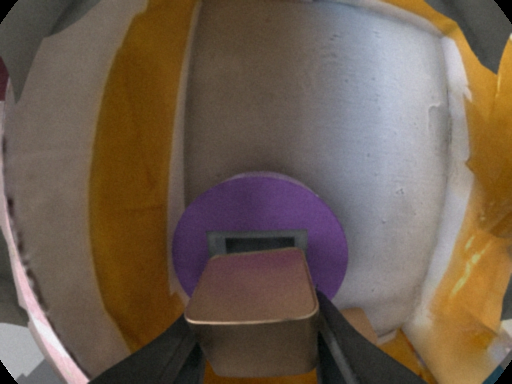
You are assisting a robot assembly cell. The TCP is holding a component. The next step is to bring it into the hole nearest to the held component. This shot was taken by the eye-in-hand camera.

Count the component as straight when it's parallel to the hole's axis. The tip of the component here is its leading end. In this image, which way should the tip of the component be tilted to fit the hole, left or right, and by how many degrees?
Right, 2 degrees

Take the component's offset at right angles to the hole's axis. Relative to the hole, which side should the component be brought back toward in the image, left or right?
Left

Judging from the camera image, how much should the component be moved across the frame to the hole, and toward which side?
2 mm toward the left

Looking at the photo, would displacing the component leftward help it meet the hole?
Yes

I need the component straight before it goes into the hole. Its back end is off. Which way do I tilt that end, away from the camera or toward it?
Toward the camera.

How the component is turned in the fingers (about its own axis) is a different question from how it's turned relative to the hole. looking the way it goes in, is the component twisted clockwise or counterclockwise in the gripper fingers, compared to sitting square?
counterclockwise

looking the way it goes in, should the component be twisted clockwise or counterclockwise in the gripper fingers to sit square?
clockwise

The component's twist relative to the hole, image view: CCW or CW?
CCW

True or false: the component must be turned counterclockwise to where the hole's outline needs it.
False
